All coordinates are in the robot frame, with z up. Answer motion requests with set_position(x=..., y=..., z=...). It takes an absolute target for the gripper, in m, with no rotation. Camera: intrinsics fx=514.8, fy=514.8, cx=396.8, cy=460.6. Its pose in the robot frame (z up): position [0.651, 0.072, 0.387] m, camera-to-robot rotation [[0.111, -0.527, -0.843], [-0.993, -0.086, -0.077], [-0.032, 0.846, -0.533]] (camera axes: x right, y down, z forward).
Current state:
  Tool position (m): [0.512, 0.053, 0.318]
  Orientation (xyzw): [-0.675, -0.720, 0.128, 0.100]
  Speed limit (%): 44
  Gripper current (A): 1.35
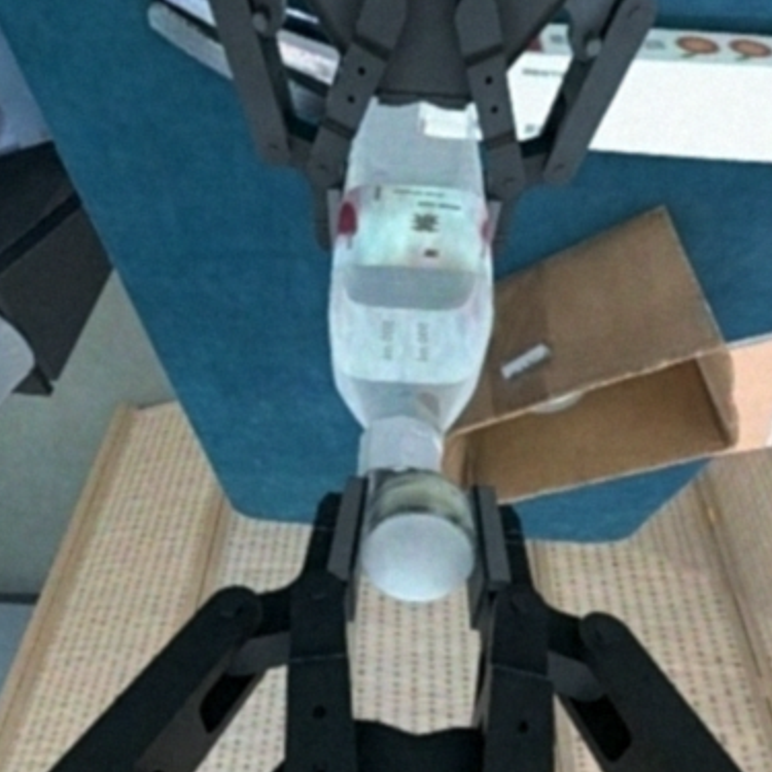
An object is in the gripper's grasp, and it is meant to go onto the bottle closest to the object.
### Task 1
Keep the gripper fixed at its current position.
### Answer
set_position(x=0.512, y=0.053, z=0.318)
